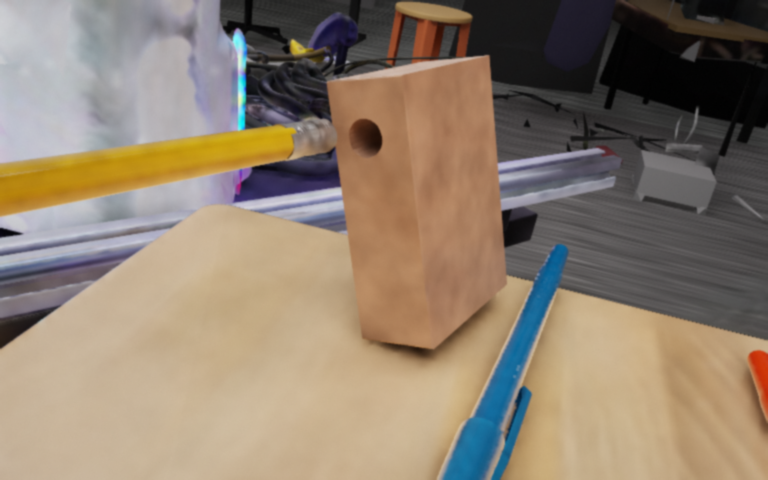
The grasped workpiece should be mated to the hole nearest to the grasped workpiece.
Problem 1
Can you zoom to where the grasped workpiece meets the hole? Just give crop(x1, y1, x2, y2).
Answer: crop(210, 0, 430, 220)
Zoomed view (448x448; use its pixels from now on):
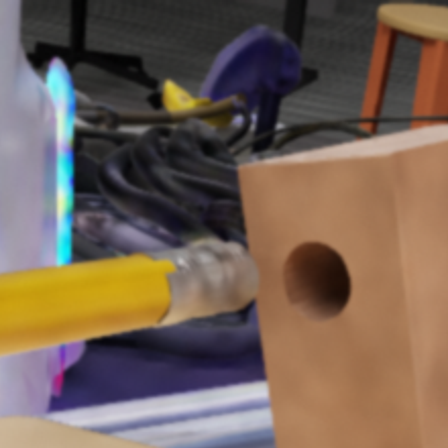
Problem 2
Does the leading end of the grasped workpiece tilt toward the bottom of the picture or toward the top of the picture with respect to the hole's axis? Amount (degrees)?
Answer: 4.4 deg down
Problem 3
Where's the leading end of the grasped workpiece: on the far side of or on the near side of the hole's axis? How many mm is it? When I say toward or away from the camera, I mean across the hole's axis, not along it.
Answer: 4 mm to the far side
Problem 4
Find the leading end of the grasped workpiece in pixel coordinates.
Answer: (230, 276)
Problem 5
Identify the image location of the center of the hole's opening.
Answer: (315, 281)
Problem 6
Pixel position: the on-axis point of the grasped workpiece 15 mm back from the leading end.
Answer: (143, 291)
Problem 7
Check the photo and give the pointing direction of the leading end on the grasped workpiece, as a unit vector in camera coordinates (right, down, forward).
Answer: [0.54, -0.22, 0.82]
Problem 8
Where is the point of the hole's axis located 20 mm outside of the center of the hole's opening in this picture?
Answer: (213, 316)
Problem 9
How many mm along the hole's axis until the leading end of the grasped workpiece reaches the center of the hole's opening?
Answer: 10 mm
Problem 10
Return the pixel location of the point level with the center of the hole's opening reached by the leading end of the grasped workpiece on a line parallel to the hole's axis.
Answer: (280, 261)
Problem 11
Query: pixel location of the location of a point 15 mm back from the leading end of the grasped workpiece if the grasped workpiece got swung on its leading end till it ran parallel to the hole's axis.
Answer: (146, 302)
